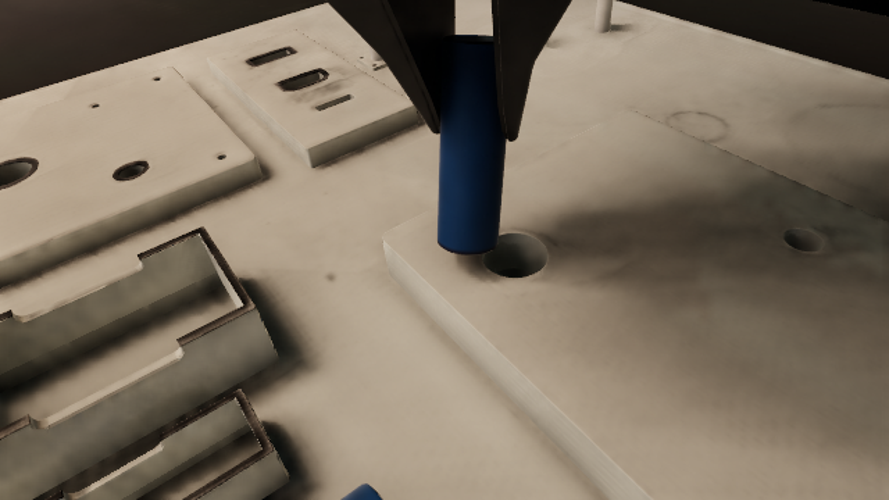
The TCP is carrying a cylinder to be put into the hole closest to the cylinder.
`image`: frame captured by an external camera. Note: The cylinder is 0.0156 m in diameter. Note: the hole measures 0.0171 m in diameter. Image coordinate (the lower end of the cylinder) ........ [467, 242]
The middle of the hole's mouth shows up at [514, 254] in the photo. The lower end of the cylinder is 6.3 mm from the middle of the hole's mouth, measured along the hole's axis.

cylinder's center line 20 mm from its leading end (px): [471, 167]
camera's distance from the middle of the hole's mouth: 14.7 cm
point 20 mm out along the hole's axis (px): [515, 193]
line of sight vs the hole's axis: 47°
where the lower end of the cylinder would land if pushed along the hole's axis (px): [468, 260]

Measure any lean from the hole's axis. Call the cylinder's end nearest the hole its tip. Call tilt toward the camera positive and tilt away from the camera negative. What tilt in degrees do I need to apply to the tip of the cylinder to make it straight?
-16°

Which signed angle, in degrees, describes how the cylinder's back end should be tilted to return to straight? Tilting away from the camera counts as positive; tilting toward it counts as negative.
-16°

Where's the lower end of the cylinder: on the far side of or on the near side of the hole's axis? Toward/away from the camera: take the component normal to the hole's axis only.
near side
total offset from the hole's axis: 12 mm
